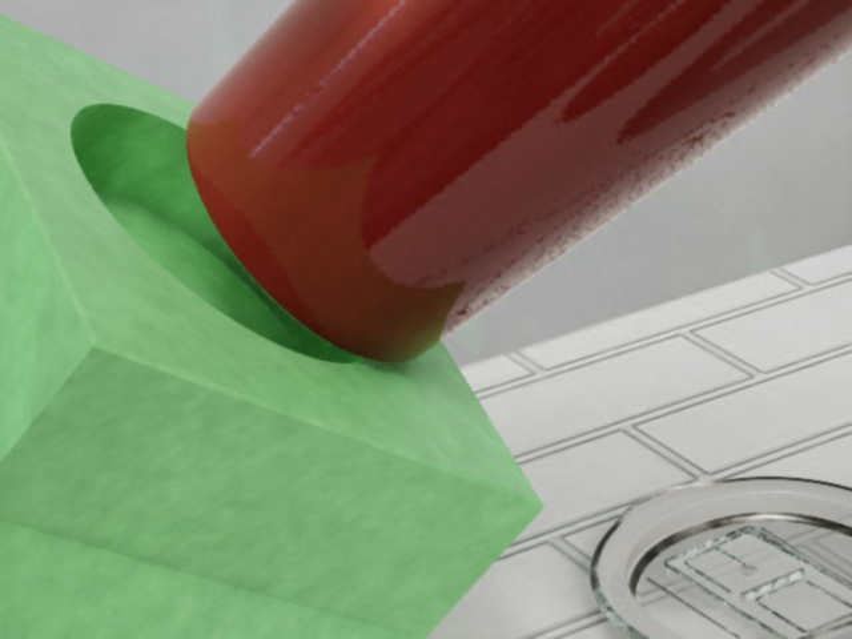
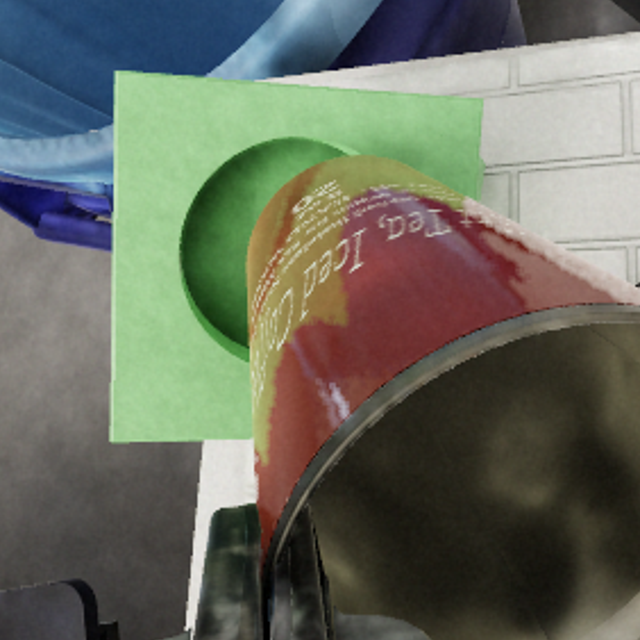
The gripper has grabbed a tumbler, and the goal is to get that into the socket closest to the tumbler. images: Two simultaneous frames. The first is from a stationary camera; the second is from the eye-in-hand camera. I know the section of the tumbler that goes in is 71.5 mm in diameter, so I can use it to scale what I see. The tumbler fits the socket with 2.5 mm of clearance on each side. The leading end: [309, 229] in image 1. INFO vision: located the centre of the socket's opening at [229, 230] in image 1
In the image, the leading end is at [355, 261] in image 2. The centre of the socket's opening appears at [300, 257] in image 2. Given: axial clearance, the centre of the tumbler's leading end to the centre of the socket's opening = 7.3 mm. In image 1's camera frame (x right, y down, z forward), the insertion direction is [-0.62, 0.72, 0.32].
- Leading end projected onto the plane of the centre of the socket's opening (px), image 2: [350, 258]
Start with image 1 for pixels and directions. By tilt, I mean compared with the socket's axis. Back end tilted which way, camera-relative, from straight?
Toward the camera.
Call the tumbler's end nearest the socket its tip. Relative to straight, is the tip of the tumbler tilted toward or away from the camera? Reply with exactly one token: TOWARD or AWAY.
AWAY
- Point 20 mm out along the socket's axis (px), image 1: [288, 157]
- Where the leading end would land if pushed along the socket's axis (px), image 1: [288, 255]
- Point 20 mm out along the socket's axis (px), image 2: [309, 266]
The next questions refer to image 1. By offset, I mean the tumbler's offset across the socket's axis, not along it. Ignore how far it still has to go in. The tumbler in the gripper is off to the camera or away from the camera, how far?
Away from the camera, 11 mm.
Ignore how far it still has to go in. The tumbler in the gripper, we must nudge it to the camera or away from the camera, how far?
To the camera, 11 mm.
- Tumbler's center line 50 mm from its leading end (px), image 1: [481, 79]
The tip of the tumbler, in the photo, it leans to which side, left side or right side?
left
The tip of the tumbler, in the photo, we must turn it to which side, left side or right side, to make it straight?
right
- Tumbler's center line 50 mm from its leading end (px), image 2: [396, 326]
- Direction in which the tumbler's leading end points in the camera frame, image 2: [-0.21, -0.33, 0.92]
